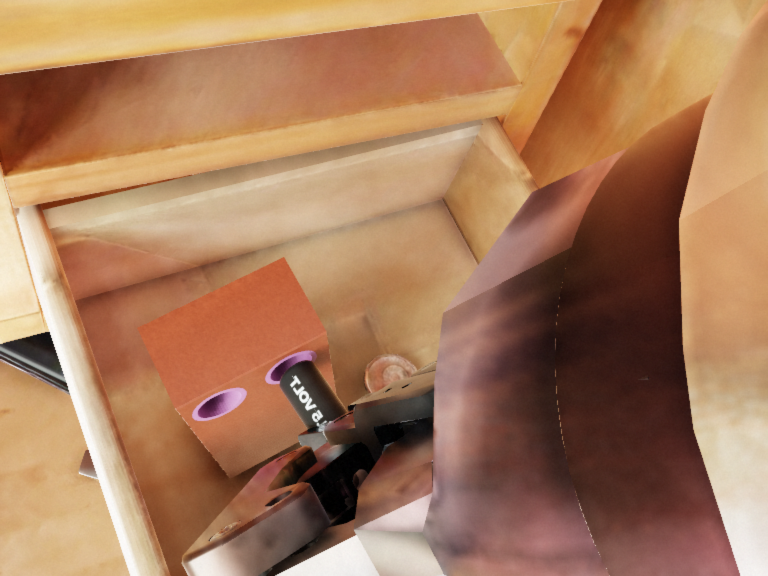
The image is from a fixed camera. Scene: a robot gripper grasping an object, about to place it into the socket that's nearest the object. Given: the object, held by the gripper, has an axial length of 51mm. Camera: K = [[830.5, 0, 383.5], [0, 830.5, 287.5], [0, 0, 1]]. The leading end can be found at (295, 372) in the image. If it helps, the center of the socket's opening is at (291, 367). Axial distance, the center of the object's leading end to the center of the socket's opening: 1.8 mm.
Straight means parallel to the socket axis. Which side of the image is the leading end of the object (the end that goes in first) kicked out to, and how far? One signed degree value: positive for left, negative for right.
6°

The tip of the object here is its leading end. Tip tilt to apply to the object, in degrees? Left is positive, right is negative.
-6°

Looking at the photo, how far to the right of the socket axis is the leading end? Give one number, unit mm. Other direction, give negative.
0

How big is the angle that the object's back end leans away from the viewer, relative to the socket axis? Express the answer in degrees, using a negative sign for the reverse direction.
-2

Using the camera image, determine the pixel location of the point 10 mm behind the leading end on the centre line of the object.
(313, 398)

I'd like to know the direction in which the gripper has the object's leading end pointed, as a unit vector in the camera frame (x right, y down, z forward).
[-0.58, -0.72, 0.37]

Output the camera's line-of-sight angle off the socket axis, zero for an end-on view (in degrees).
70°

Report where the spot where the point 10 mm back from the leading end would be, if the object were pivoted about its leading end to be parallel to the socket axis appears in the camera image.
(310, 400)

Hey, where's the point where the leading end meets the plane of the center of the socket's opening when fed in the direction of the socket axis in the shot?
(292, 367)

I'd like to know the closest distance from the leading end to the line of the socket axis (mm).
0 mm
